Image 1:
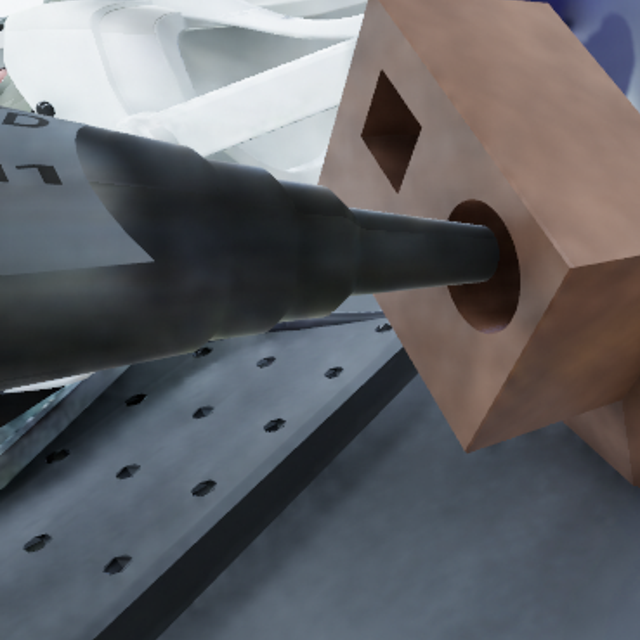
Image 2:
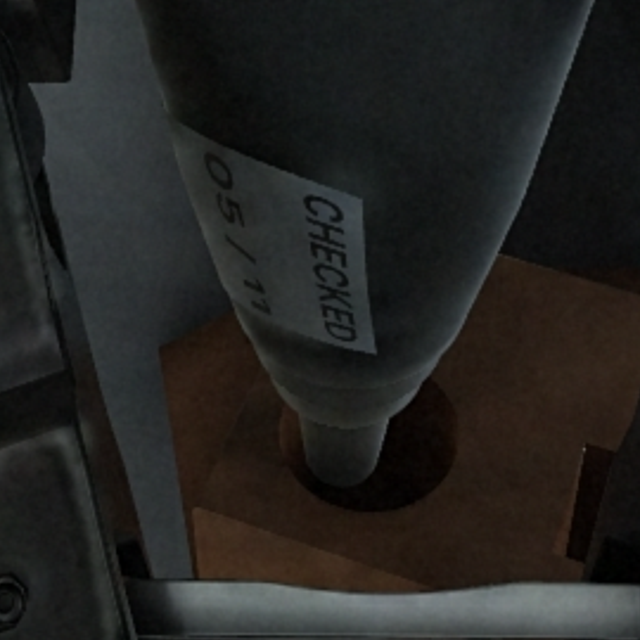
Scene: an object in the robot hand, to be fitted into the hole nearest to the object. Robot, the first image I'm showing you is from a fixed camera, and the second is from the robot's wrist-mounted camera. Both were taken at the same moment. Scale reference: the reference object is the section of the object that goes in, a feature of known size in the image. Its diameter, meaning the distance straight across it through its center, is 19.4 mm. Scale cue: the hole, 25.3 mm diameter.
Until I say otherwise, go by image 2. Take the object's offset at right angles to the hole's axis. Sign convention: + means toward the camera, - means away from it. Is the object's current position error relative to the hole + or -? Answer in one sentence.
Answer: The error is +.

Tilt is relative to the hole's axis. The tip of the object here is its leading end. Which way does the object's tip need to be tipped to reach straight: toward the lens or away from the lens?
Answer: Toward the lens, by 9°.

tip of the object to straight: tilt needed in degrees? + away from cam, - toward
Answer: -9°

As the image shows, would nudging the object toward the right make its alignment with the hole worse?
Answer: No

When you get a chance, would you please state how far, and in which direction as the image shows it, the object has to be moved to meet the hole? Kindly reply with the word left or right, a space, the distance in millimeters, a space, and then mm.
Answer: right 3.7 mm

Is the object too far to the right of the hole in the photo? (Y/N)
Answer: N
